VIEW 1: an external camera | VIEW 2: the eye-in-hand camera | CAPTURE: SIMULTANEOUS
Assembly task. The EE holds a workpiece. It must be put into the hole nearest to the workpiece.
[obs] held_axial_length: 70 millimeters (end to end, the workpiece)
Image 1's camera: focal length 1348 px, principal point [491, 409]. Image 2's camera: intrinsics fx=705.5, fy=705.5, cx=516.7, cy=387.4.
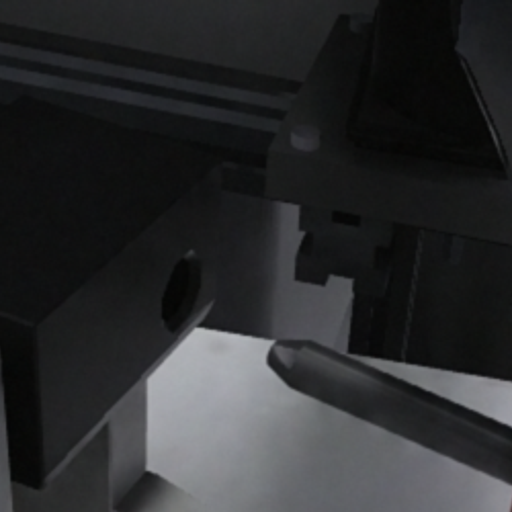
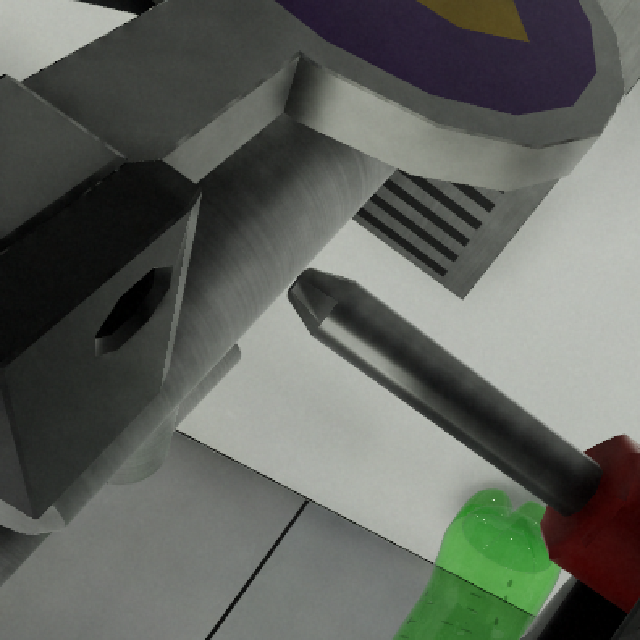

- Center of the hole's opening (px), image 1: [179, 291]
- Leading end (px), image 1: [272, 352]
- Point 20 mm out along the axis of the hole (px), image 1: [343, 346]
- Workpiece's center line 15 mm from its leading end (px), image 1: [384, 401]
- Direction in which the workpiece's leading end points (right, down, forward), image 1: [-0.90, -0.39, 0.19]
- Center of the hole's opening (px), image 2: [131, 307]
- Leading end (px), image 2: [296, 280]
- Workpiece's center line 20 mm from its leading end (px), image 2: [472, 410]
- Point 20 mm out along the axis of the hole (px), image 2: [329, 439]
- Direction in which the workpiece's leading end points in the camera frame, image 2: [-0.77, -0.58, -0.26]
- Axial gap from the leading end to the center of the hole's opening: 9.5 mm
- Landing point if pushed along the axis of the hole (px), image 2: [202, 214]
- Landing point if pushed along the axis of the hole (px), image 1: [199, 327]
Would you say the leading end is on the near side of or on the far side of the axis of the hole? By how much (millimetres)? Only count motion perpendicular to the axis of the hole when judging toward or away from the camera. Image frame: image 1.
Far side, 9.5 mm
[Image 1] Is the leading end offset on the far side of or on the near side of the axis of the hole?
Far side
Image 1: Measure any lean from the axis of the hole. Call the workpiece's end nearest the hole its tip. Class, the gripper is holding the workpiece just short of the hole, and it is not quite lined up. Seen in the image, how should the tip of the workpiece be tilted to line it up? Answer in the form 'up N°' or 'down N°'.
down 4.4°
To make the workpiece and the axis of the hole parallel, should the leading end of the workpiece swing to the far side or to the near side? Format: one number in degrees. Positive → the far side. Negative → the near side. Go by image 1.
-2.5
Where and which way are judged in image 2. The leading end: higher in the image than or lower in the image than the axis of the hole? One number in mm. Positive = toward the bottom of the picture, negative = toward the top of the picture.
-10.0
